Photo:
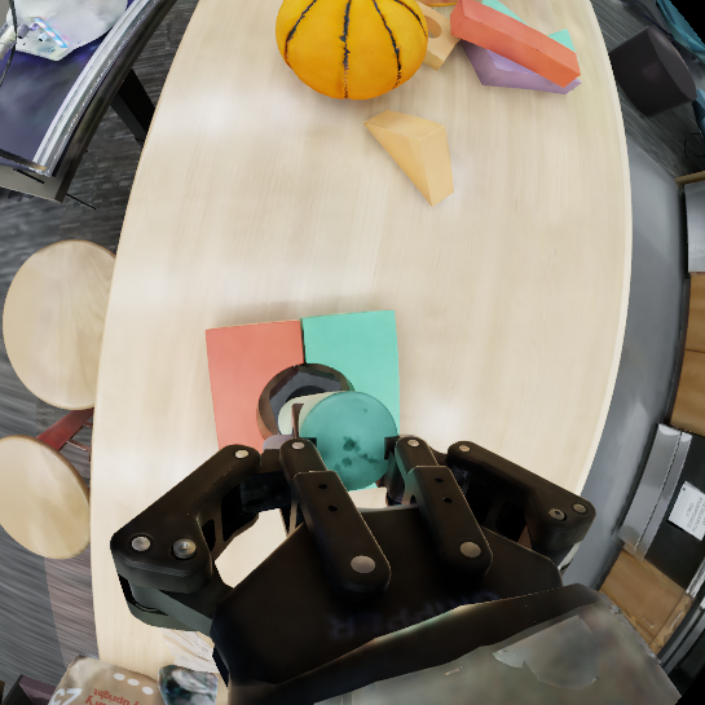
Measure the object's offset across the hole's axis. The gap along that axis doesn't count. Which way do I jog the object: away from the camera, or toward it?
toward
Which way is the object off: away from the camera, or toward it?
away
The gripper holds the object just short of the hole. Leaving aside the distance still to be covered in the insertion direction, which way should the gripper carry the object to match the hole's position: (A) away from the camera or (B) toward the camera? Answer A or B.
B
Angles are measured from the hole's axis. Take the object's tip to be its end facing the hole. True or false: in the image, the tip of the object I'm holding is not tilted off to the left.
False
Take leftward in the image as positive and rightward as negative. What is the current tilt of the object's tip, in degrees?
6.3°
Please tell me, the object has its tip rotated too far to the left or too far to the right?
Too far to the left.
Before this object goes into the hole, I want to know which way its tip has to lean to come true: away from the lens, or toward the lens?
Toward the lens
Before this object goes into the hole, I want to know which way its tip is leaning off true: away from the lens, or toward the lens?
Away from the lens
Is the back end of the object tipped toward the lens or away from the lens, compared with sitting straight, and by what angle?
Toward the lens, 12.4°
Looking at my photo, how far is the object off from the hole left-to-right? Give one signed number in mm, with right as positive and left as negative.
-8.1 mm
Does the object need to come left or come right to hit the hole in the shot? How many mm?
Right, 8.1 mm
